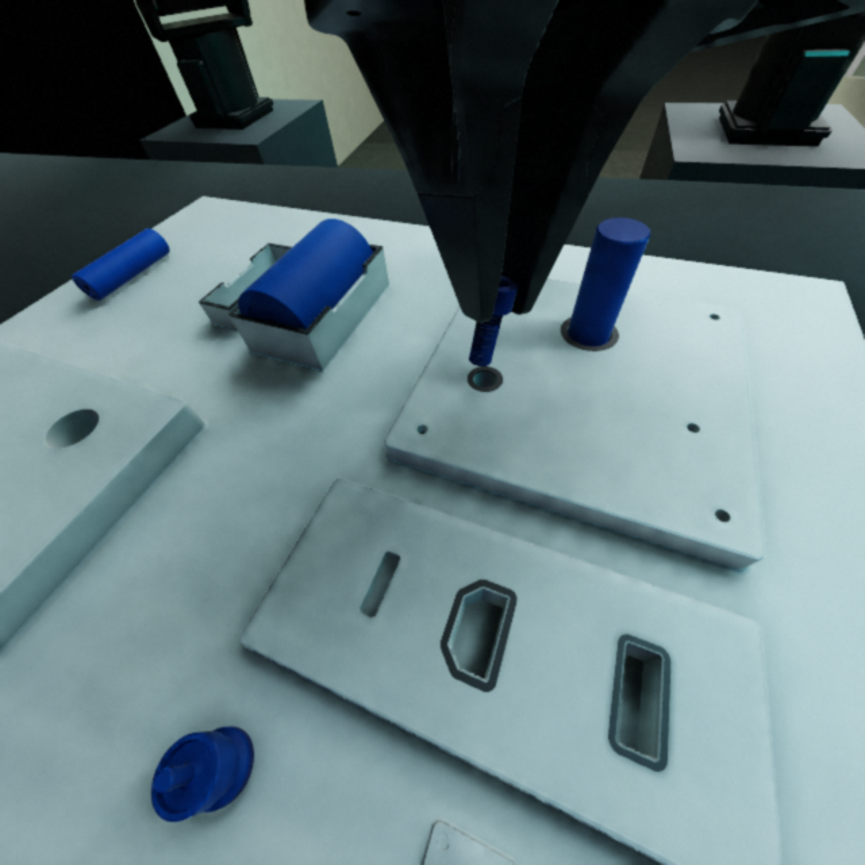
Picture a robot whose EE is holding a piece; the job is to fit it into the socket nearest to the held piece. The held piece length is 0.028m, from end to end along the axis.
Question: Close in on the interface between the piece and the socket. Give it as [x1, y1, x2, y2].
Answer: [420, 290, 560, 430]
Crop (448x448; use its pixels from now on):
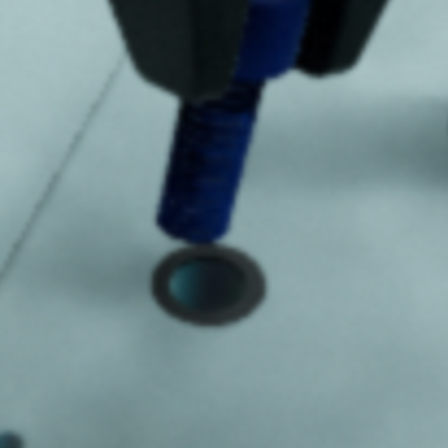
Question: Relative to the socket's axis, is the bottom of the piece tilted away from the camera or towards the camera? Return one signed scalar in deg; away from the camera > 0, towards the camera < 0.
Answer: -11
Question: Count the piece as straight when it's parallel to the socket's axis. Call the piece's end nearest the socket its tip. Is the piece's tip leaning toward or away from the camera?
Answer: It's leaning toward the camera.
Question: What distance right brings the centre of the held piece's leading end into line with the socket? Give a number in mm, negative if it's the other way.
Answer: 2.3
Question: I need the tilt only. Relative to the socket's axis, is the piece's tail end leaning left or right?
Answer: right
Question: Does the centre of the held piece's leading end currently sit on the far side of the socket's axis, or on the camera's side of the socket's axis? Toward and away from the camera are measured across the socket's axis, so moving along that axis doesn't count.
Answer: far side
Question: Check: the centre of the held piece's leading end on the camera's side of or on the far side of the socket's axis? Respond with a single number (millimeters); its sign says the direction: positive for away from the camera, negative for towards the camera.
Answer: 1.7
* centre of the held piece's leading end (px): [191, 225]
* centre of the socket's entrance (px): [208, 283]
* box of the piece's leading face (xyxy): [155, 205, 227, 247]
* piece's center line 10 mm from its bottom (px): [209, 145]
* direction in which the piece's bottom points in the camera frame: [-0.11, 0.72, 0.69]
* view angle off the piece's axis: 58 deg
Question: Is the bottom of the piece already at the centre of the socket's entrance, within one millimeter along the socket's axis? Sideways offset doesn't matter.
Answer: no
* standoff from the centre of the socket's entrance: 7.3 mm
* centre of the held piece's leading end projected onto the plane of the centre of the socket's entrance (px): [189, 272]
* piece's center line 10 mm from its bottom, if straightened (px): [195, 155]
